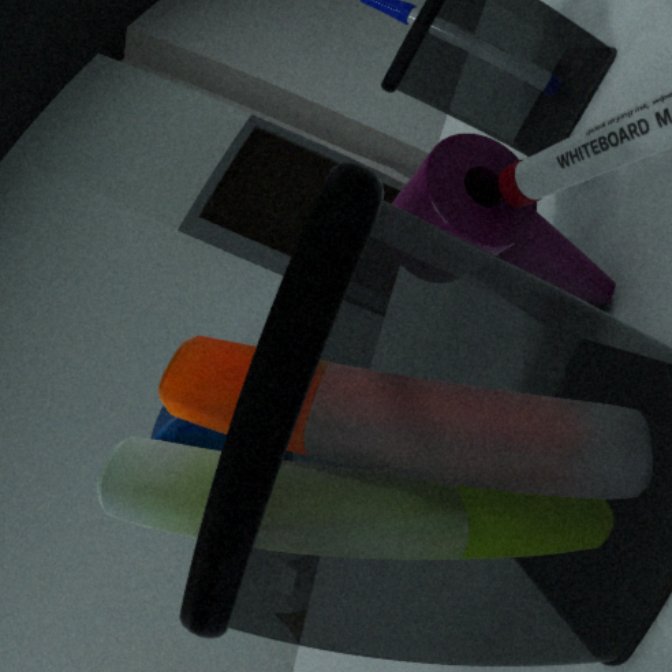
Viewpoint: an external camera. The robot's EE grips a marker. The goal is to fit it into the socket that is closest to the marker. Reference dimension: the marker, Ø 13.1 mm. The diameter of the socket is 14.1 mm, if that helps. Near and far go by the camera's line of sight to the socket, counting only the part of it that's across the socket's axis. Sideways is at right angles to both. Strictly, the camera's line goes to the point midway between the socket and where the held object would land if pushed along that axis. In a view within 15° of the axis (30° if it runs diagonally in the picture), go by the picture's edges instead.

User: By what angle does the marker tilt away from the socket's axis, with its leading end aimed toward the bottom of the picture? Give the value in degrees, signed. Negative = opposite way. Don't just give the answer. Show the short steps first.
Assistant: Leading end at [514, 186]
50 mm back along its center line: [650, 128]
If it were straight, that would be at [626, 95]
The difference has a component of 40.8 px toward the bottom of the picture
At about 4.34 px/mm, that's 40.8 / 4.34 = 9.4 mm
Its tail end leans asin(9.4 / 50) = 11° that way, so its leading end points toward the top of the picture
Answer: -11
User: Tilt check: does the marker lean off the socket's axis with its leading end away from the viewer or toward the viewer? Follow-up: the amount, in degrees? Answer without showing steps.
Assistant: 0°
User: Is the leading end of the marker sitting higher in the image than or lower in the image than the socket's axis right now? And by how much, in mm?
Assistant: 6.1 mm lower
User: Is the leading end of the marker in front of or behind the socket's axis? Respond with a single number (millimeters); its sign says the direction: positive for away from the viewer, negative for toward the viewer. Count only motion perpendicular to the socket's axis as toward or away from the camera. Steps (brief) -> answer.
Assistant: Leading end at [514, 186], socket at [484, 186]
Gap along the axis ≈ 6.0 mm
Pushed straight in, it lands at [504, 195]
Its miss has a component of 9.0 px away from the viewer
Scale that way ≈ 2.42 px/mm
Offset = 9.0 / 2.42 = 3.7 mm
Answer: +3.7
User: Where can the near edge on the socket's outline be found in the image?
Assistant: [471, 198]
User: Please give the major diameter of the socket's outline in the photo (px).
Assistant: 46
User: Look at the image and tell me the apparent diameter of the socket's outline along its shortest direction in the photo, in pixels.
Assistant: 34
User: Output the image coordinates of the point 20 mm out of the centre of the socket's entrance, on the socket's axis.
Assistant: [519, 154]
